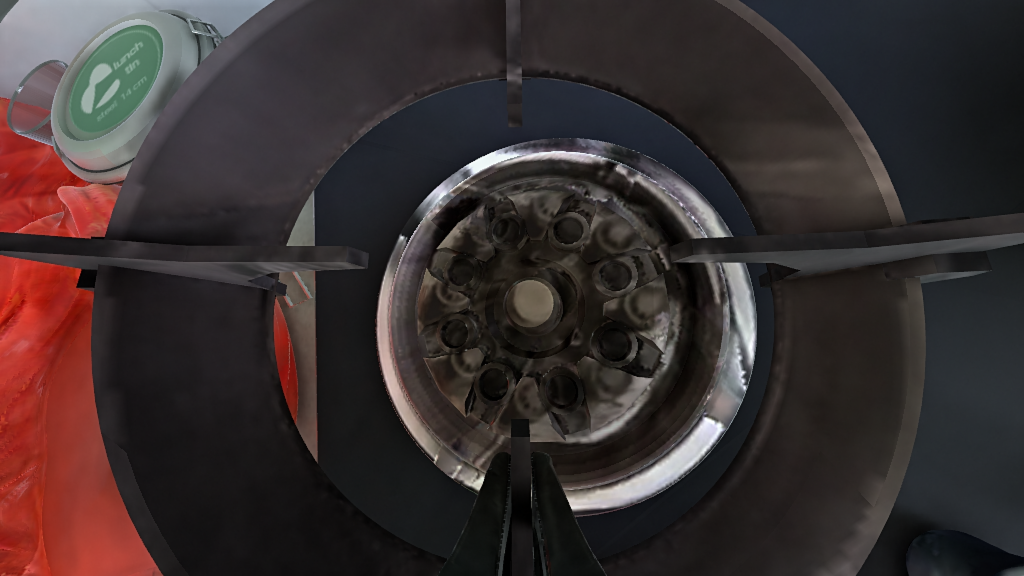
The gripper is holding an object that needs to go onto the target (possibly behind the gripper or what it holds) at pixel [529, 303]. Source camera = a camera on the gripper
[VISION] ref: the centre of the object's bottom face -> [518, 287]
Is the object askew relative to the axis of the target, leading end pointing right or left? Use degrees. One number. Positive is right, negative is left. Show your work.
Leading end at [518, 287]
50 mm back along its center line: [517, 248]
If it were straight, that would be at [485, 253]
The difference has a component of 31.4 px right
At about 3.47 px/mm, that's 31.4 / 3.47 = 9.0 mm
Its back end leans asin(9.0 / 50) = 10° that way, so its leading end points left
Final answer: -10
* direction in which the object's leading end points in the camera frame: [0.03, 0.21, 0.98]
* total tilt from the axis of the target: 10°
